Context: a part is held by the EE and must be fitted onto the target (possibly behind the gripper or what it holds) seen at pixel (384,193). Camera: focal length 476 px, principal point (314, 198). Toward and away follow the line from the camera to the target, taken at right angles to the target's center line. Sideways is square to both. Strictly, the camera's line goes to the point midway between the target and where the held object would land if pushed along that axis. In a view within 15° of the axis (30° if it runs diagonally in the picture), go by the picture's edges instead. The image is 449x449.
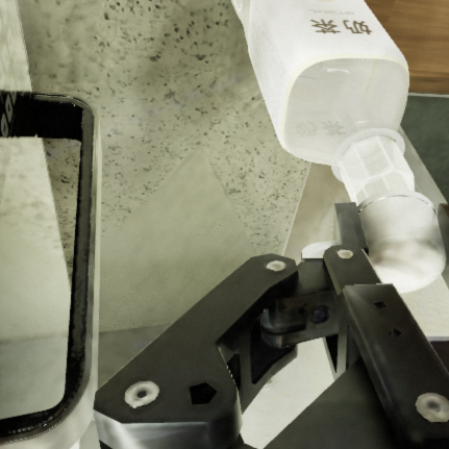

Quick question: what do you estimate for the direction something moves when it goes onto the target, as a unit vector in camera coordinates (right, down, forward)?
[-0.26, -0.73, 0.63]

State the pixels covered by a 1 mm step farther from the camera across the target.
1.5

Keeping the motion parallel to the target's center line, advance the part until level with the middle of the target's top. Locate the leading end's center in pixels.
(379, 191)

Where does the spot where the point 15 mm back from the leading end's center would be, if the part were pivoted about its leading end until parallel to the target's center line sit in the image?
(409, 252)

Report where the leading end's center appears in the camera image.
(393, 219)

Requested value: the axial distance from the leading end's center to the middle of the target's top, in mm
14

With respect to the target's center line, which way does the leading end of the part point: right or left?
Right

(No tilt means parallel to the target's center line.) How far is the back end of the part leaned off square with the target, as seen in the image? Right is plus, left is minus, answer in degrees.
-13°

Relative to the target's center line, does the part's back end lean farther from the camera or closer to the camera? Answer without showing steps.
Closer

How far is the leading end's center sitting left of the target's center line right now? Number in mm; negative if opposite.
1

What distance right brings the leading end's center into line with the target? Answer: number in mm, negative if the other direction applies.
1

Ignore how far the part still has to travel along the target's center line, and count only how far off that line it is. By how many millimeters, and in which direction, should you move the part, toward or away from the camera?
2 mm away from the camera

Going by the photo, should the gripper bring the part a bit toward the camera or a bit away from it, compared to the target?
A bit away from the camera, 2 mm.

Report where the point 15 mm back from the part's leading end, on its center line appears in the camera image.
(398, 251)

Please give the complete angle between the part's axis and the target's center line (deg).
16
